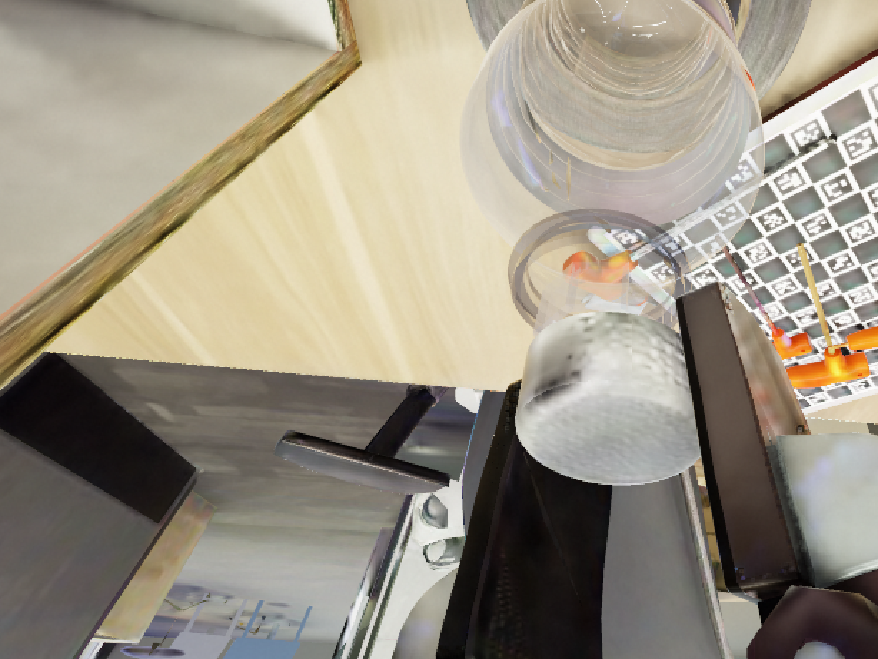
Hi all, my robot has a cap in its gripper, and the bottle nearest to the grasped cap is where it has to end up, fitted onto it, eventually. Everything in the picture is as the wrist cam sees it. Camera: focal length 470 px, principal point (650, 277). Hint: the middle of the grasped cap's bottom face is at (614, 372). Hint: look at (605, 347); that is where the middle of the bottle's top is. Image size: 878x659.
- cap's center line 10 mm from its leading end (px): (610, 433)
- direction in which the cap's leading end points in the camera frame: [0.01, -0.66, 0.75]
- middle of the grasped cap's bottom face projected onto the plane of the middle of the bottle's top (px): (615, 359)
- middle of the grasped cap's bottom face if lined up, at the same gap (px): (604, 360)

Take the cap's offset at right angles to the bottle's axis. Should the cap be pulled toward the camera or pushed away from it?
pulled

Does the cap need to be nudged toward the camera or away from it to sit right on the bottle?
Toward it

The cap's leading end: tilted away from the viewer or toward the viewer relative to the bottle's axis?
away

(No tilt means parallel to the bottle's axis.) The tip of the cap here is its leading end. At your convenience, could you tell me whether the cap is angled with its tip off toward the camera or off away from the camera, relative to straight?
Away

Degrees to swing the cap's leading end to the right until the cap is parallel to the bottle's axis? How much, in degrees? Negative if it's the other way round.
0
